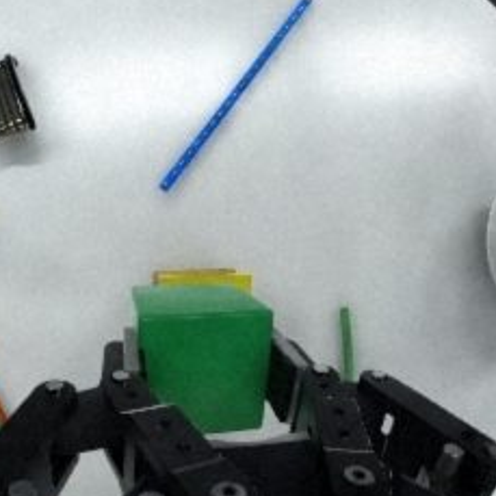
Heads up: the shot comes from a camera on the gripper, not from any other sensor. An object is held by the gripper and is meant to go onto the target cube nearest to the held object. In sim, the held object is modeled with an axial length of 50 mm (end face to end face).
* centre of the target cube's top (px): [208, 321]
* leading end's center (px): [182, 334]
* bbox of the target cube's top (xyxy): [161, 273, 252, 368]
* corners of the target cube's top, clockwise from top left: [161, 276], [251, 273], [252, 364], [162, 368]
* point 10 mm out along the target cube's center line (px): [211, 323]
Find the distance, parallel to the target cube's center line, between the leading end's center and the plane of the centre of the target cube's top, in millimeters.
Can't tell exactly from nearly end-on: probably 17 to 41 mm. A side view would help.
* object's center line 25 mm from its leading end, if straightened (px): [189, 343]
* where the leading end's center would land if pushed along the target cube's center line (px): [177, 326]
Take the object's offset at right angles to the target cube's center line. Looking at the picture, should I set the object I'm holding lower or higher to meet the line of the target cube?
higher
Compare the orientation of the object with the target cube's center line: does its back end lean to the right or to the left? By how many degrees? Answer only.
4.6 deg right
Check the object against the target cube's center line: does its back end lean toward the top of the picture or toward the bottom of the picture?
down
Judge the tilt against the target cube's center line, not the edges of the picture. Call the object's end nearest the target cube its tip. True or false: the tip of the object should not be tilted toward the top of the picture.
True
